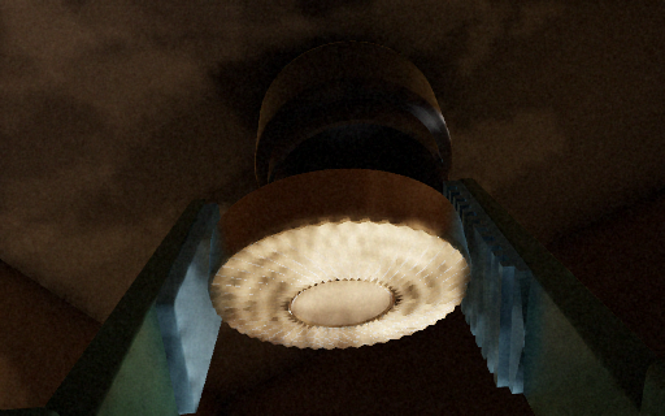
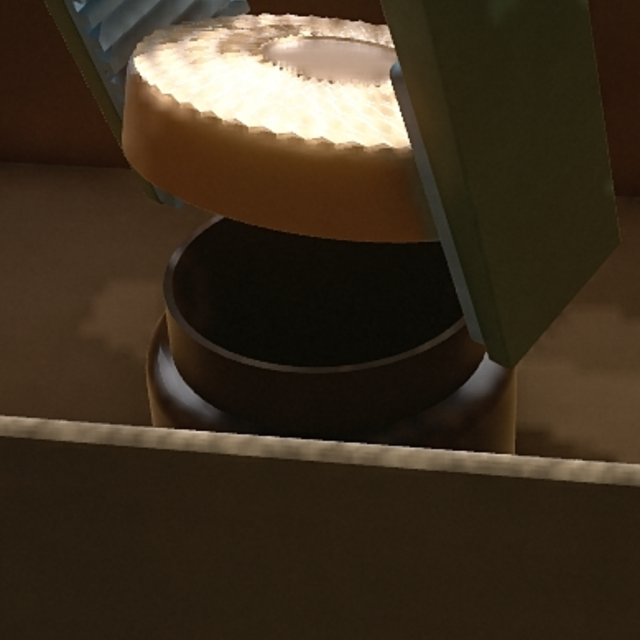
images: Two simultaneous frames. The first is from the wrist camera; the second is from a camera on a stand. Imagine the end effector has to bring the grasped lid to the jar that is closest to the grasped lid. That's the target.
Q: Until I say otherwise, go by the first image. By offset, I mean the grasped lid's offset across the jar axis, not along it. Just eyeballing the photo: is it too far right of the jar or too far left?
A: It's too far left.
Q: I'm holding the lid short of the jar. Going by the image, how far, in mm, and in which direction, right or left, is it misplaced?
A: 6.0 mm, left
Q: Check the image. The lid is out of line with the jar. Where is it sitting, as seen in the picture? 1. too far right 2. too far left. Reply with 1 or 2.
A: 2
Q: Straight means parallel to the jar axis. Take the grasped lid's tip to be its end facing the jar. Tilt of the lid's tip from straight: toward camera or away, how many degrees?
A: Toward, 14.5°
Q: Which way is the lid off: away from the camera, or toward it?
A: toward
